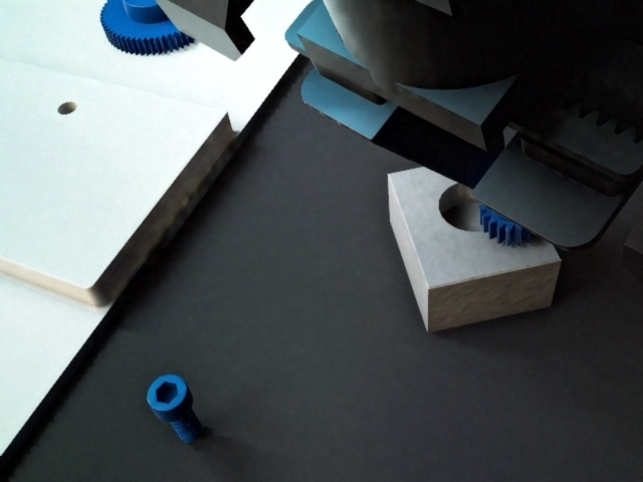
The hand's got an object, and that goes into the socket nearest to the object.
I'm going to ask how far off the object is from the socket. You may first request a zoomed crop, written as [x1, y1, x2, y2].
[393, 100, 643, 350]
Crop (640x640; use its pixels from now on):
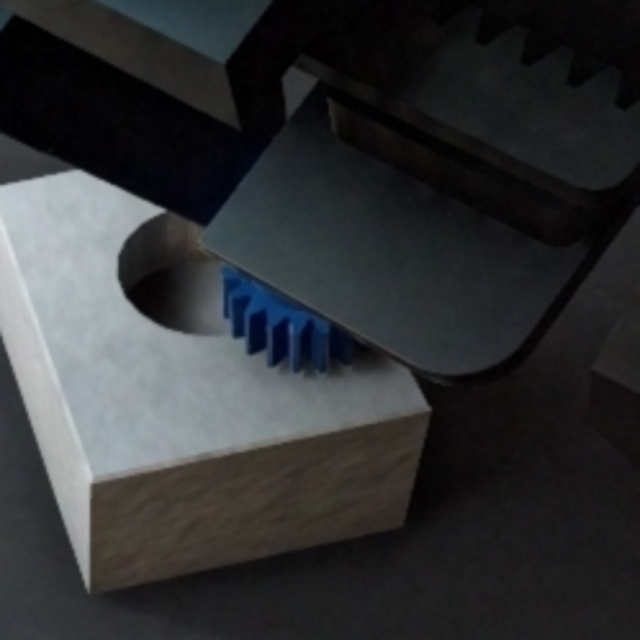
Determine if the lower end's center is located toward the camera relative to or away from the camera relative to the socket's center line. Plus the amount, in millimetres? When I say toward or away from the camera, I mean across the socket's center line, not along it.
7.6 mm toward
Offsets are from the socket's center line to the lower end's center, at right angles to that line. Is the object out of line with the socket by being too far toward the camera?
Yes
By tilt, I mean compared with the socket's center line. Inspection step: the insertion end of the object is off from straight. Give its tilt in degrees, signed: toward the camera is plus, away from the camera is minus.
-9.2°
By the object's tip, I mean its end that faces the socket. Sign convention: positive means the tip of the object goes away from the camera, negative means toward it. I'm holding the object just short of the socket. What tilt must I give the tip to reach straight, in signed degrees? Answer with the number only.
-9.2
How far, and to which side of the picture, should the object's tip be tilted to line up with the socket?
4.4° to the left
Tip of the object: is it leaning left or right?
Right.
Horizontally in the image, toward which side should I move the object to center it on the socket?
The left.
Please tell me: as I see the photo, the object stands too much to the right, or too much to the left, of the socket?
Too much to the right
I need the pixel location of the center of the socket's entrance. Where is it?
(206, 268)
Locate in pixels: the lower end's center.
(307, 302)
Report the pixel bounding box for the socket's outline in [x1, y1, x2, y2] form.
[117, 205, 297, 335]
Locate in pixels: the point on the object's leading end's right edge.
(393, 308)
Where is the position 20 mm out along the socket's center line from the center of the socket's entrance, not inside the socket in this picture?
(214, 167)
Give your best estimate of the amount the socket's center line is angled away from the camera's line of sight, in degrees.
42.2
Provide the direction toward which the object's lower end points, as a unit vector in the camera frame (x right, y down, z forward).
[0.22, 0.51, 0.83]
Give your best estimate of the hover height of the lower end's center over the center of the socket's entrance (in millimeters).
3.6
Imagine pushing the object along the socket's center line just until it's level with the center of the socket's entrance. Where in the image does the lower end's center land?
(304, 320)
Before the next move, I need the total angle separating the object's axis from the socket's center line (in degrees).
10.2
